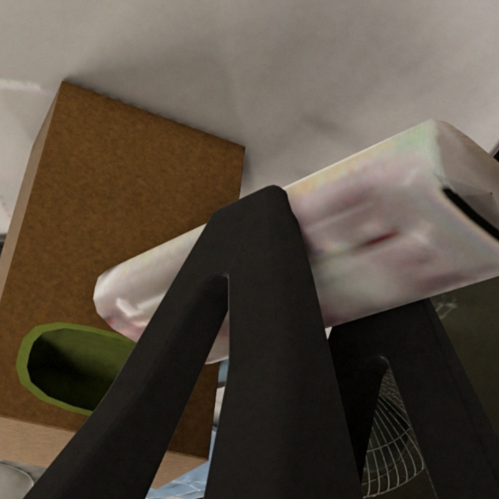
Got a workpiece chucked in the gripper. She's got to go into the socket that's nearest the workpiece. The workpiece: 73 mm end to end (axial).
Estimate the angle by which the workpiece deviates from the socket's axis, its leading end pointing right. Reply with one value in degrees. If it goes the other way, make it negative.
-18

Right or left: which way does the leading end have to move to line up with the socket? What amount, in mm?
Right, 0.4 mm

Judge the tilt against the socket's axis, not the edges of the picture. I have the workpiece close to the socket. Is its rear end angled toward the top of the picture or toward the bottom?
Bottom

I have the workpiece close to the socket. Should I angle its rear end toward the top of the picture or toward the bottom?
Top
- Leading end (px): [161, 318]
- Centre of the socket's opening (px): [106, 374]
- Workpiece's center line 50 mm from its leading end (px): [362, 242]
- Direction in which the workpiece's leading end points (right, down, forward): [-0.71, 0.32, 0.63]
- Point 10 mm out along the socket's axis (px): [120, 360]
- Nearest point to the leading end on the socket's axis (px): [162, 318]
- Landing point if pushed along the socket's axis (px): [105, 374]
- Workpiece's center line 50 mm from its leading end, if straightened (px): [280, 199]
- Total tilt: 18°
